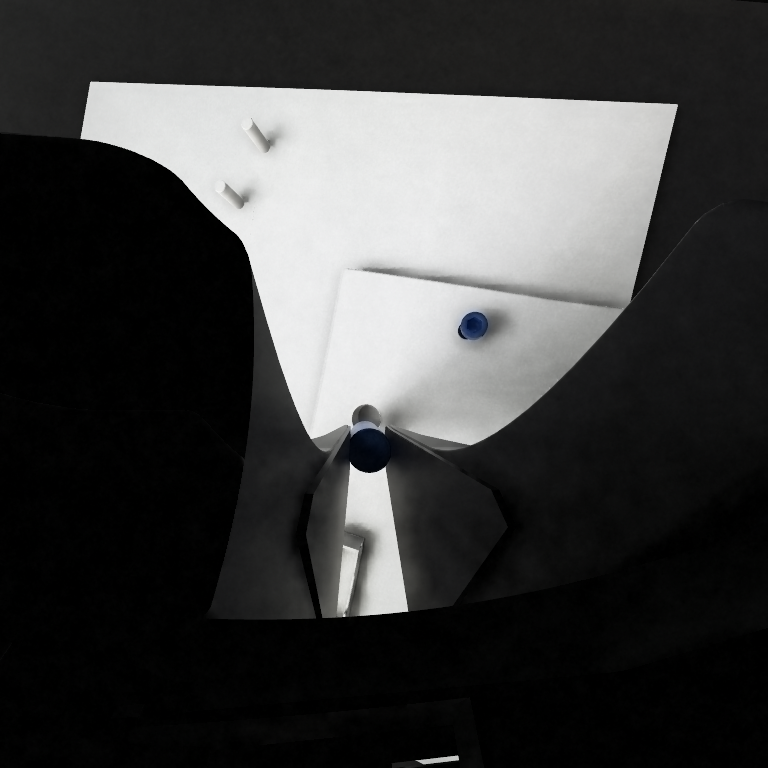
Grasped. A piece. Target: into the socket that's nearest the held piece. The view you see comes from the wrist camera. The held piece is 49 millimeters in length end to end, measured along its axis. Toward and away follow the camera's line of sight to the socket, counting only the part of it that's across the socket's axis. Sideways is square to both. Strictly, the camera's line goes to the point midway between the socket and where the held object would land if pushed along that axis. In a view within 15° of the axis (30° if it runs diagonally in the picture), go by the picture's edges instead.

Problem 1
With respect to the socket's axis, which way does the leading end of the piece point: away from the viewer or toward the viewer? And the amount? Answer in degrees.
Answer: 16° away
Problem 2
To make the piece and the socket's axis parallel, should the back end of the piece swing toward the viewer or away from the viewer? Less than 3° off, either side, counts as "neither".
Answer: away
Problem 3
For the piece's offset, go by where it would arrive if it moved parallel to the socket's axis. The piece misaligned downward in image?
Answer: Yes
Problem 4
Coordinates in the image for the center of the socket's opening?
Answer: (366, 419)
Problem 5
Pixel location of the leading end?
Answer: (365, 436)
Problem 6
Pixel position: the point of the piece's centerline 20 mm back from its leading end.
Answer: (366, 440)
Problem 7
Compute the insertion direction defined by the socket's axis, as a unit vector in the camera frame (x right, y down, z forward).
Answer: [0.18, 0.01, 0.98]
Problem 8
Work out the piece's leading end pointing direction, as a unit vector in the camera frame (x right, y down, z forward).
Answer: [-0.09, 0.07, 0.99]
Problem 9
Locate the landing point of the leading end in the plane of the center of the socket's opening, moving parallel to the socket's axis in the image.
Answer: (370, 432)
